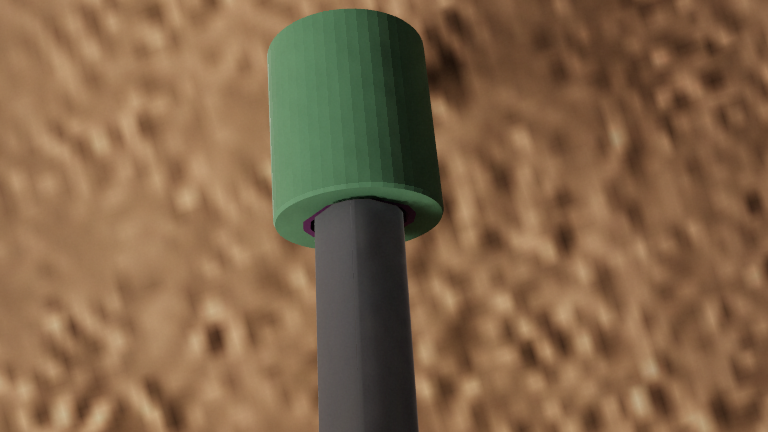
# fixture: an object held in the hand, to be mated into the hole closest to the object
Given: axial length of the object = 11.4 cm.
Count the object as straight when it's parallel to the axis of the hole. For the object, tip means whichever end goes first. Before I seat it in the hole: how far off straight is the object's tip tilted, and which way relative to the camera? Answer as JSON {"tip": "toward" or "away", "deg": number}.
{"tip": "away", "deg": 3}

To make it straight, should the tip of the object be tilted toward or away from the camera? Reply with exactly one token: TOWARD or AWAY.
TOWARD

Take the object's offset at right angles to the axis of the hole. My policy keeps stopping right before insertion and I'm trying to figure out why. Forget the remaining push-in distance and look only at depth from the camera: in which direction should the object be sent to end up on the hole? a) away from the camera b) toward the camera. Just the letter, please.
a

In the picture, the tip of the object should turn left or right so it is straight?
left
